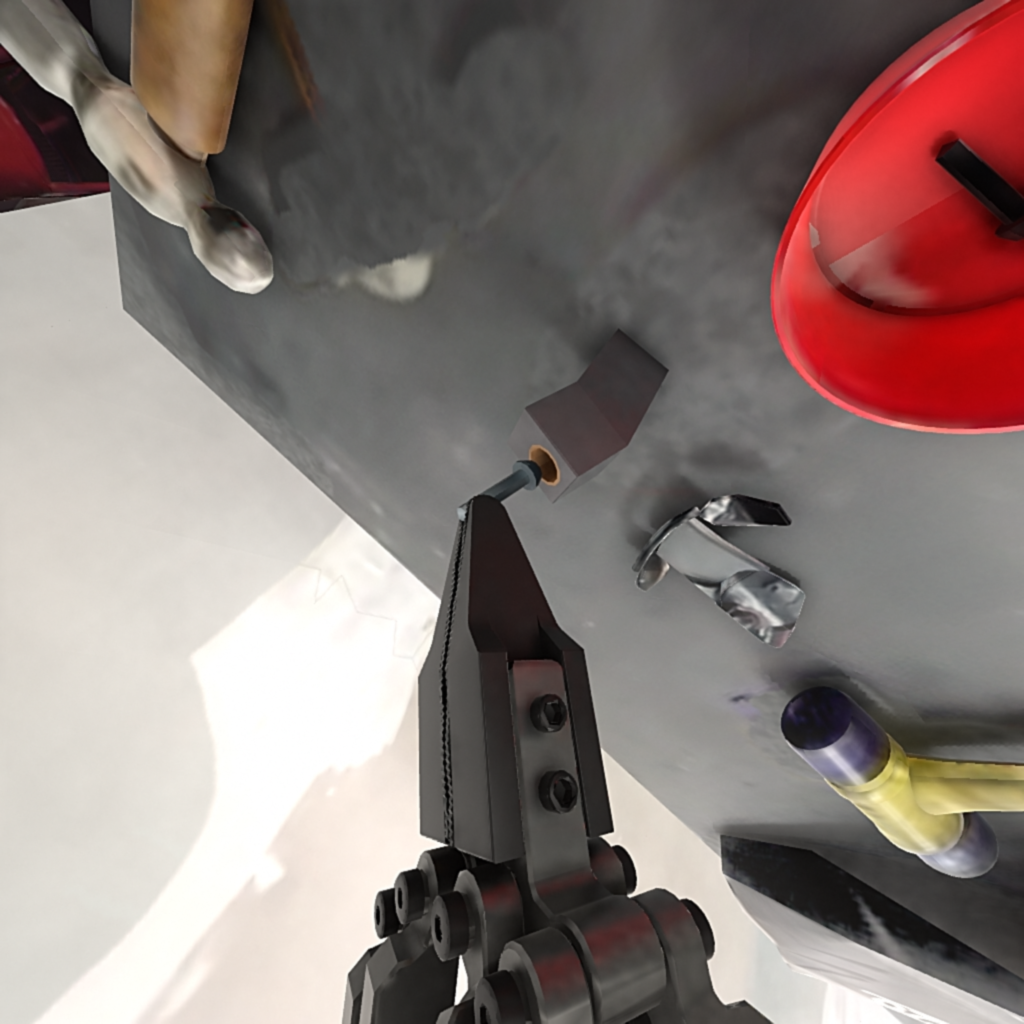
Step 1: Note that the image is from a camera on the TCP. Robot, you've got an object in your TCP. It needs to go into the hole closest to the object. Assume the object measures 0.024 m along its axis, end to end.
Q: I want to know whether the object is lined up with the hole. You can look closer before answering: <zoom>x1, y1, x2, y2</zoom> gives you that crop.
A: <zoom>410, 380, 640, 610</zoom>
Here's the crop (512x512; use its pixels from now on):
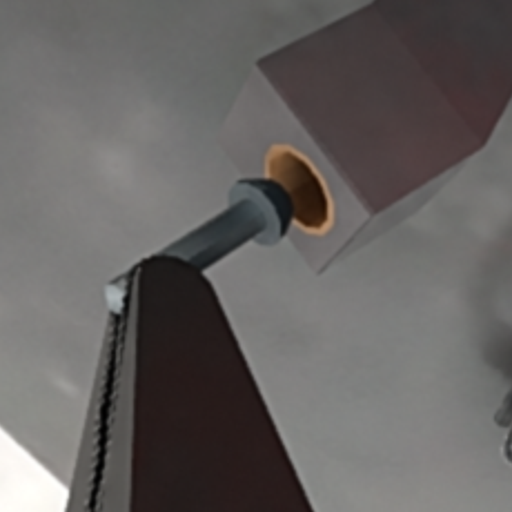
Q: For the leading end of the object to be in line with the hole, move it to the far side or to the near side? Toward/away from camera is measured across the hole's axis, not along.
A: far side
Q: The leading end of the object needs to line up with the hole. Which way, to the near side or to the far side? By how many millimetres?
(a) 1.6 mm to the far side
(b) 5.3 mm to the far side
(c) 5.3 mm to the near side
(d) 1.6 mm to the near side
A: b
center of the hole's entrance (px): (298, 190)
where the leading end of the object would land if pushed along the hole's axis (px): (319, 175)
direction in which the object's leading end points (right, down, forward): [0.69, -0.48, 0.54]
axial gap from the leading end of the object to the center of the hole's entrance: 6.0 mm
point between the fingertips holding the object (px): (157, 240)
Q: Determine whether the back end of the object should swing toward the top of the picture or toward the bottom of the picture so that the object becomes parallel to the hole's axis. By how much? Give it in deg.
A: up, 2 deg
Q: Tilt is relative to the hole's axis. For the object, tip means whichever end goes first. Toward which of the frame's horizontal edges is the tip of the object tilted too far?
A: Toward the top edge
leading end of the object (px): (278, 199)
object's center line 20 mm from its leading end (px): (137, 290)
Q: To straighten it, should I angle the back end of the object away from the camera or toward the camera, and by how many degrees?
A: Away from the camera, 7 degrees
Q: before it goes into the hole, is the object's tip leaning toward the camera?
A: no
